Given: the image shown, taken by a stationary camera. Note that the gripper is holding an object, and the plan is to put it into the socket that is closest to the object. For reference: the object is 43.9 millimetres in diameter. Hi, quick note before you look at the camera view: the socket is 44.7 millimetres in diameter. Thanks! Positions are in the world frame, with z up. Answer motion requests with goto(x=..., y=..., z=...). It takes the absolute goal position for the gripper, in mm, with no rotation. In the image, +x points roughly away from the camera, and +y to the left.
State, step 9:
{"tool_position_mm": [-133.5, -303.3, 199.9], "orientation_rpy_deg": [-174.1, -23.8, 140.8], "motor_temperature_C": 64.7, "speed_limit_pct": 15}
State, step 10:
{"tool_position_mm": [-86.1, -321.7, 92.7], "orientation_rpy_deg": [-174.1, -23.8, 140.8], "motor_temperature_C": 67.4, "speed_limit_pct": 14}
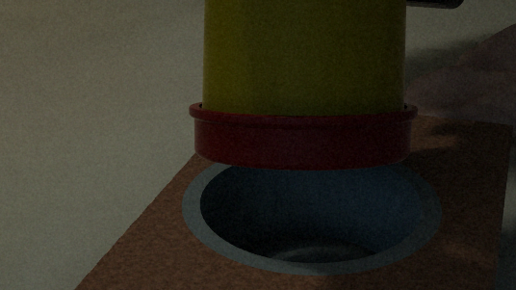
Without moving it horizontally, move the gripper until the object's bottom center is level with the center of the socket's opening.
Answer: goto(x=-86.1, y=-321.7, z=82.3)
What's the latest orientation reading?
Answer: [-174.1, -23.8, 140.8]
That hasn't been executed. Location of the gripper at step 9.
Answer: [-133.5, -303.3, 199.9]
